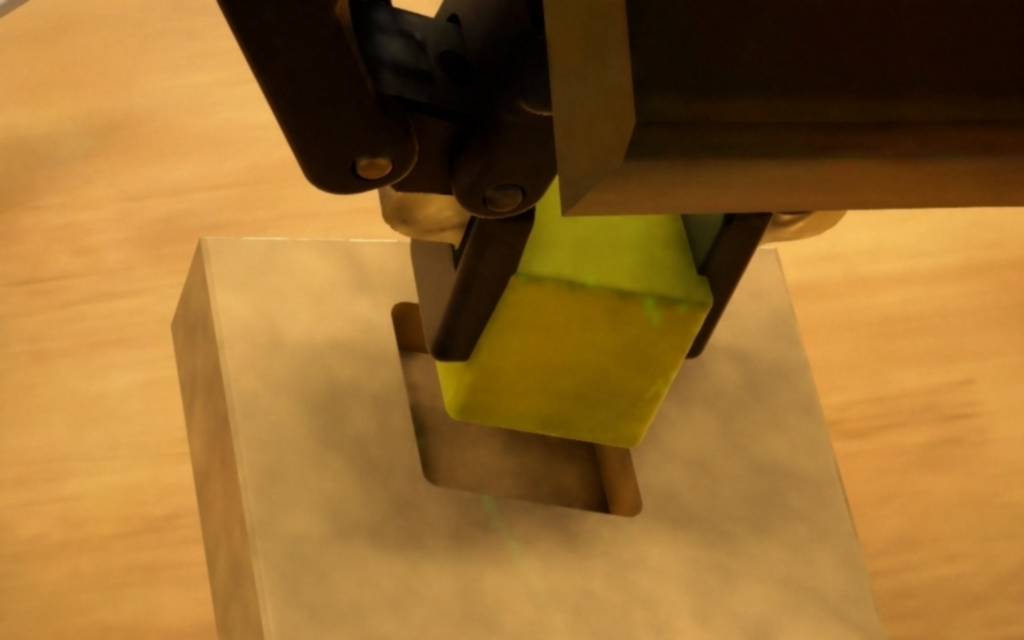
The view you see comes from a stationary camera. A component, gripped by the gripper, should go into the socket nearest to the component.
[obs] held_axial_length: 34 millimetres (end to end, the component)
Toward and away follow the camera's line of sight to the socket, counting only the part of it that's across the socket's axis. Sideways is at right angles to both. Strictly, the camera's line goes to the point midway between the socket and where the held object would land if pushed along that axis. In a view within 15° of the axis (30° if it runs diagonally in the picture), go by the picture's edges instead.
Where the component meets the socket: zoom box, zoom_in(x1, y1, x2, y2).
zoom_in(220, 80, 780, 640)
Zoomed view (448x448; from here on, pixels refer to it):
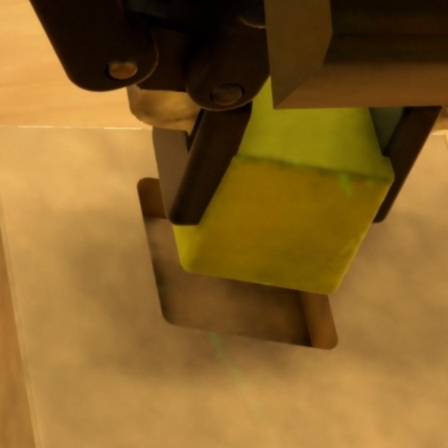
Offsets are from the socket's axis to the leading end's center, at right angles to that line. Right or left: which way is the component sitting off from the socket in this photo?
left
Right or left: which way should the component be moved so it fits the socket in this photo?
right
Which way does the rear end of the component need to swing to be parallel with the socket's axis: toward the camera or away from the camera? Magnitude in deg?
0°
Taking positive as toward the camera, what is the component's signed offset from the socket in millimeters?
-2.8 mm
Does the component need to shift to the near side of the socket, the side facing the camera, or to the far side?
near
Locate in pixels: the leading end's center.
[244, 219]
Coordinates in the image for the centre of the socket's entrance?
[236, 262]
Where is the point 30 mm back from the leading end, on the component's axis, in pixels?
[291, 115]
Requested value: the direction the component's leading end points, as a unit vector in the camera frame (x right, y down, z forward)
[-0.26, 0.59, 0.77]
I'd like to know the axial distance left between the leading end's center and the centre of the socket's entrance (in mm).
8.6 mm
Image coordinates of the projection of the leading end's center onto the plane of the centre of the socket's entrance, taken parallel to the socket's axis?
[231, 246]
